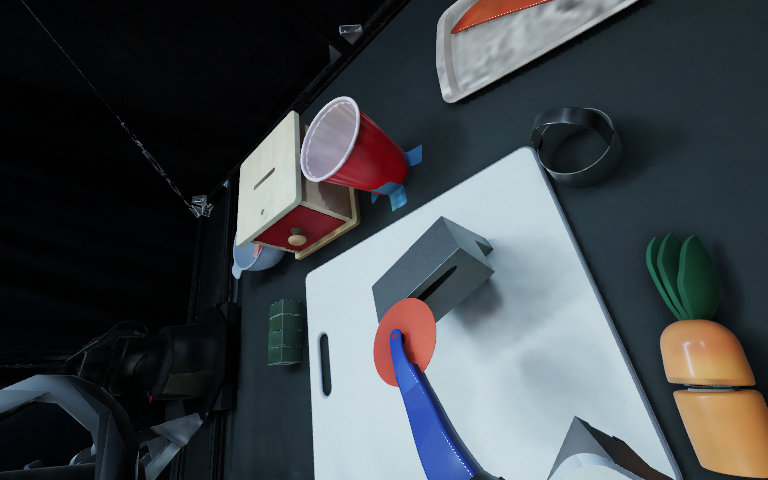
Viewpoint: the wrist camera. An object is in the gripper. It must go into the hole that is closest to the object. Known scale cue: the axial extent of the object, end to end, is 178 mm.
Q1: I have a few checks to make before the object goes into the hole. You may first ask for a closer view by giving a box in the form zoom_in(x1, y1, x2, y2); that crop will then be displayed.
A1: zoom_in(240, 140, 580, 480)
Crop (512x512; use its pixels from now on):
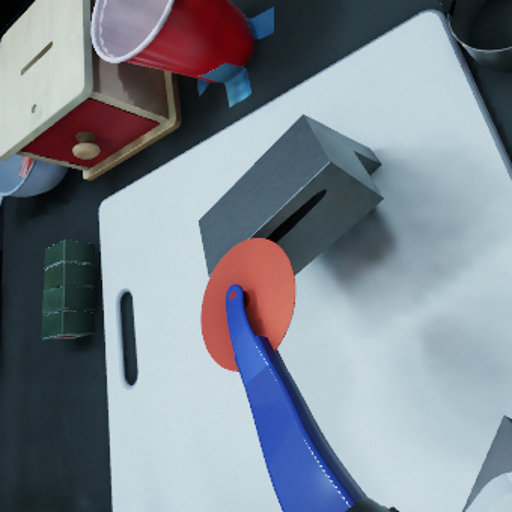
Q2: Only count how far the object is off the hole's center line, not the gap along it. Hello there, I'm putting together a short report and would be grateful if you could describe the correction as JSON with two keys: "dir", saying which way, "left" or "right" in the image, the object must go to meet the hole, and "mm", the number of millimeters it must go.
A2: {"dir": "right", "mm": 33.5}
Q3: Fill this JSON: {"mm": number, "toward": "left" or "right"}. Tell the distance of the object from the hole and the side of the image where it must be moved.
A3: {"mm": 33.5, "toward": "right"}
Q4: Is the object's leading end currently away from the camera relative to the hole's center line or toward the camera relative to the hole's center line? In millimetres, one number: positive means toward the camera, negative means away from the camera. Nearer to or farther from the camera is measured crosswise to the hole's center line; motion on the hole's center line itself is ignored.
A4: -3.6
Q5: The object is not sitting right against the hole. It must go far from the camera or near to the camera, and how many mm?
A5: Near to the camera, by 3.6 mm.
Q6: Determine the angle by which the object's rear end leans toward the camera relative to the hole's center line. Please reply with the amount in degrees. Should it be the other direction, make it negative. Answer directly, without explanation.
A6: +1
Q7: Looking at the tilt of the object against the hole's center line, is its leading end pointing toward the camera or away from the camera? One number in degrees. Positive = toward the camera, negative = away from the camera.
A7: -1
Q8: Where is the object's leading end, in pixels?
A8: (222, 258)
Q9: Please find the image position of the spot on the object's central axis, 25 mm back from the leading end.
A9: (240, 293)
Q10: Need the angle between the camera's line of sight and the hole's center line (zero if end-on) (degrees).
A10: 46 degrees
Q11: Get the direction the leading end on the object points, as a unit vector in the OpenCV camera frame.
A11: [-0.34, -0.49, 0.80]
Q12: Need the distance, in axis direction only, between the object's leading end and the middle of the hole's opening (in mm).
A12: 3.5 mm
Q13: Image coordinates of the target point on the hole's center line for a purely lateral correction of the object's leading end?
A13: (284, 235)
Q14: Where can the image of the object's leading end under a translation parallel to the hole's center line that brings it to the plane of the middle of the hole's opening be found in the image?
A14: (221, 253)
